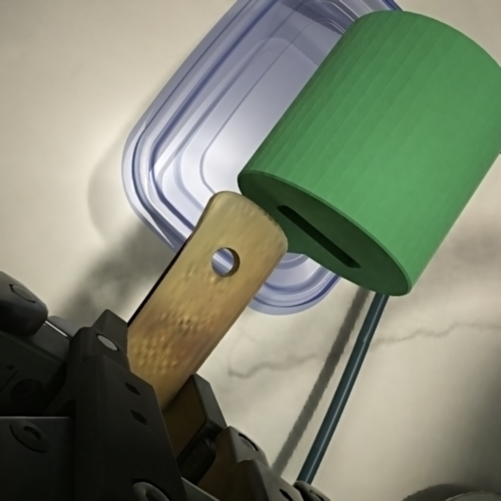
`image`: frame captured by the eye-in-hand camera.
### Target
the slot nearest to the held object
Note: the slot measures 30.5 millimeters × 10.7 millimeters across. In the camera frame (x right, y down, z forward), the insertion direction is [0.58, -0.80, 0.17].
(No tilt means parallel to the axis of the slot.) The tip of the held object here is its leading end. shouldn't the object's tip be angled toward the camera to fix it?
no
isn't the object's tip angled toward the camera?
yes
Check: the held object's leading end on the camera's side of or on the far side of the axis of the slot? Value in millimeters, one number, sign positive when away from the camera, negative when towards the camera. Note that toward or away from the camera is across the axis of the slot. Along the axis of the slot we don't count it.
-3.2
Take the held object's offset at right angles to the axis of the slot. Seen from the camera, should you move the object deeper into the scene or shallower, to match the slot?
Deeper
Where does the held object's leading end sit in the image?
(260, 208)
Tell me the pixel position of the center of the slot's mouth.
(318, 237)
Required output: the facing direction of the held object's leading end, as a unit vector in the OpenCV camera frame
[0.59, -0.80, 0.13]
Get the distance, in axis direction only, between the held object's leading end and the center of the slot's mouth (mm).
3.7 mm
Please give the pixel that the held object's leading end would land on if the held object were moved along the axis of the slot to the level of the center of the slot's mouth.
(268, 198)
